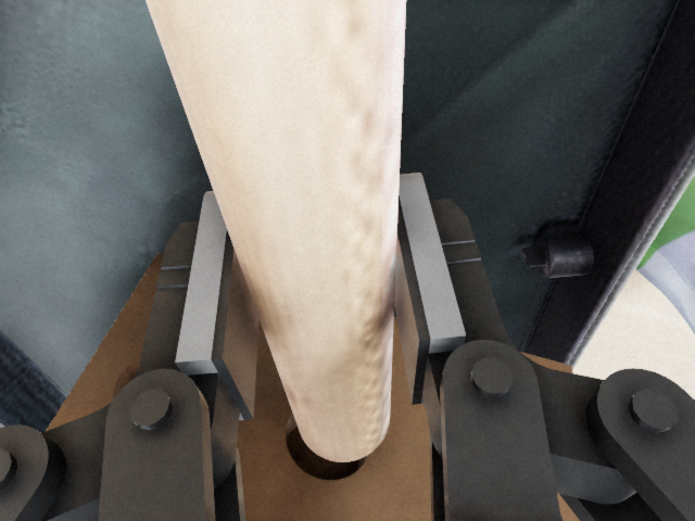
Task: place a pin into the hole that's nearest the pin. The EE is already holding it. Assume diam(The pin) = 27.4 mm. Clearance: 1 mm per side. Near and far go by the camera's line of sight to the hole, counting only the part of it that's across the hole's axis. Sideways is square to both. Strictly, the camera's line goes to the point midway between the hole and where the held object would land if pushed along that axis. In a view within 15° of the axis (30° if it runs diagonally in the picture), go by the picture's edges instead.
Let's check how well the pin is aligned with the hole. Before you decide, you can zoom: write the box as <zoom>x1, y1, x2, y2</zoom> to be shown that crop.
<zoom>170, 91, 600, 521</zoom>
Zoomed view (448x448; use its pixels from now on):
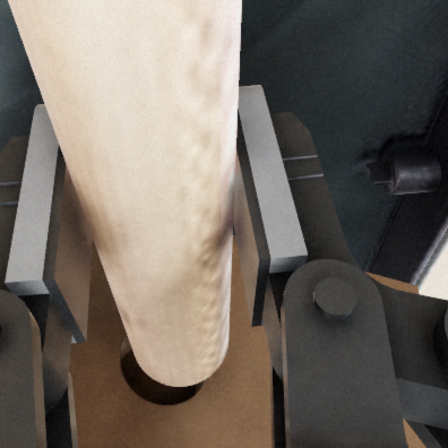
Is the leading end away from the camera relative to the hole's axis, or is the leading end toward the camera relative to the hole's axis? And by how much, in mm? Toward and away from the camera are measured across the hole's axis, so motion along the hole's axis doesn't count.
3.7 mm toward
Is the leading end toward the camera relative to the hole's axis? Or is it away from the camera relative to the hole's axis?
Toward
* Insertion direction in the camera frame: [-0.19, 0.65, 0.73]
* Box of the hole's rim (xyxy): [119, 316, 209, 405]
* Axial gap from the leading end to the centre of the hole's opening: 24.4 mm
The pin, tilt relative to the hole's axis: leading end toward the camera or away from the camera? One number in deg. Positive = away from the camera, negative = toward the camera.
8.2
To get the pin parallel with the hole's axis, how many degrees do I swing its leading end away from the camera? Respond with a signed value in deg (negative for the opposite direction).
-8.2
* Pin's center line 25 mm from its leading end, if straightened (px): (198, 296)
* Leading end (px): (180, 338)
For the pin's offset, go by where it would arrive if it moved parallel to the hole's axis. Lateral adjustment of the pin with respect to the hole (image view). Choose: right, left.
Left
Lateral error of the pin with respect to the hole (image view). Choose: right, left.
Right
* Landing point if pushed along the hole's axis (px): (166, 371)
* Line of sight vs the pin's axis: 21.3°
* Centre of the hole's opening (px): (165, 358)
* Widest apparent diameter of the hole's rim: 91 px
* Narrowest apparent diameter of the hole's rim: 86 px
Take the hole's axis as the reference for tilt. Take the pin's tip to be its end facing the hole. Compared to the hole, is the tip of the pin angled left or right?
Right.
